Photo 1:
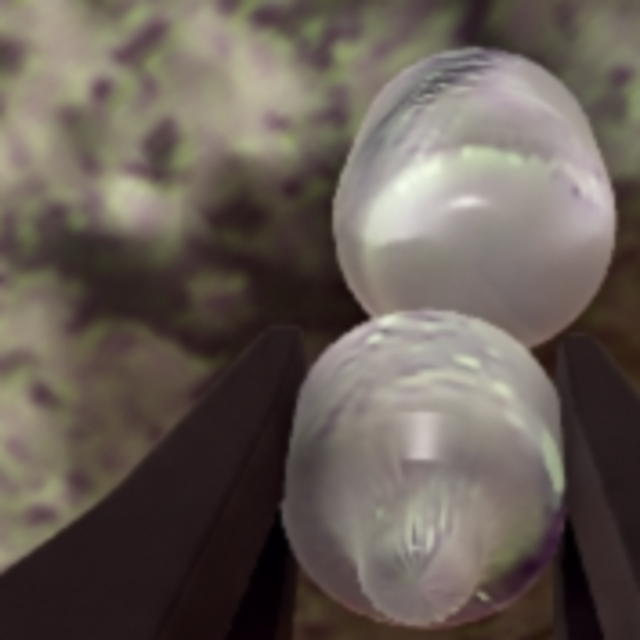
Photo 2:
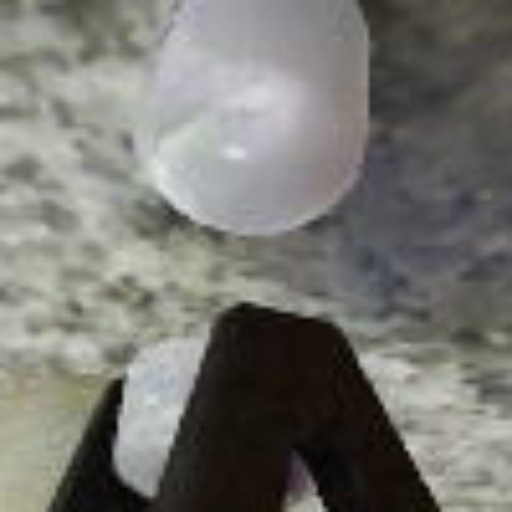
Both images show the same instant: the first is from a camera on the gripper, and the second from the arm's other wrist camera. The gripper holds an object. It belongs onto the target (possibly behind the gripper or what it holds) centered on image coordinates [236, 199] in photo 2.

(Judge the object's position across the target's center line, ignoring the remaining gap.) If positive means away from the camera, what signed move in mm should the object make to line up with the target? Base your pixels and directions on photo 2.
-5.5 mm

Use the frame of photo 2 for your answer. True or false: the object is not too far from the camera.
False

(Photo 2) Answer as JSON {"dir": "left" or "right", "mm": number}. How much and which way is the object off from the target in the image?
{"dir": "right", "mm": 3.0}

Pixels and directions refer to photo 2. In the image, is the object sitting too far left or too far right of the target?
Right
